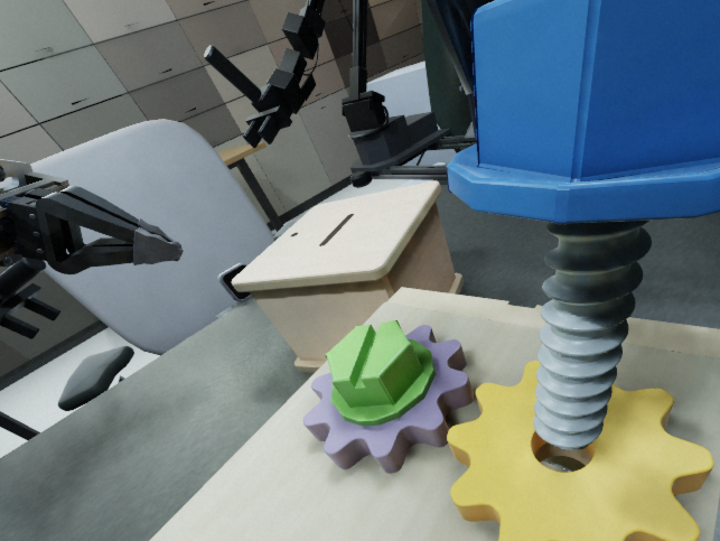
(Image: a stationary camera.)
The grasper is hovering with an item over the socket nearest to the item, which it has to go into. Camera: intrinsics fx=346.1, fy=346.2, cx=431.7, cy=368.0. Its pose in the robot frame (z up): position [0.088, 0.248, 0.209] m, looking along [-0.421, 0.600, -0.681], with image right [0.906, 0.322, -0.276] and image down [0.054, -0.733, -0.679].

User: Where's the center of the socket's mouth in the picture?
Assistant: (562, 444)
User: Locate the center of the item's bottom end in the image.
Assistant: (564, 429)
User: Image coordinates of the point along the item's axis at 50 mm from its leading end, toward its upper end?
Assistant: (616, 94)
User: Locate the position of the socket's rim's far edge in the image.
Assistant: (561, 419)
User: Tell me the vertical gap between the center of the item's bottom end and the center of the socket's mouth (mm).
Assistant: 13.0 mm
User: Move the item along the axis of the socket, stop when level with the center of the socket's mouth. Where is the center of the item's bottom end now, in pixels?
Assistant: (565, 463)
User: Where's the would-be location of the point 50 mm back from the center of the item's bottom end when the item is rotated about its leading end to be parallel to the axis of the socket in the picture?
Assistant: (554, 118)
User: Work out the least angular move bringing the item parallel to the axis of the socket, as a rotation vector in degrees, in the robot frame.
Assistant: [7, -6, 0]
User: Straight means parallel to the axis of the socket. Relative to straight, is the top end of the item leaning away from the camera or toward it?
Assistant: It leans 7 degrees away from the camera.
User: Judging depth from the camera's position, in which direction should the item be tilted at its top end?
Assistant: Toward the camera's position
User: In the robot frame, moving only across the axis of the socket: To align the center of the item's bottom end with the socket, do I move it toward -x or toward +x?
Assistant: -x
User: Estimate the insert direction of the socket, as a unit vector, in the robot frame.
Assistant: [0.00, 0.00, -1.00]
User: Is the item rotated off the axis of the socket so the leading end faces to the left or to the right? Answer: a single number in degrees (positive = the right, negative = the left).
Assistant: -6
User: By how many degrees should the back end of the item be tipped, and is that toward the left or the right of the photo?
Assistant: 6°, toward the left.
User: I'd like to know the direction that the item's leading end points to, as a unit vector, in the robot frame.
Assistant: [-0.10, -0.13, -0.99]
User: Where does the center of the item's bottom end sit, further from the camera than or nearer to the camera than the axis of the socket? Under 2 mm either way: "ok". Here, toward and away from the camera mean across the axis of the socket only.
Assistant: Nearer
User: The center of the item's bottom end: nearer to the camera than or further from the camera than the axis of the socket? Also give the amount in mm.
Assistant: Nearer, 4.6 mm
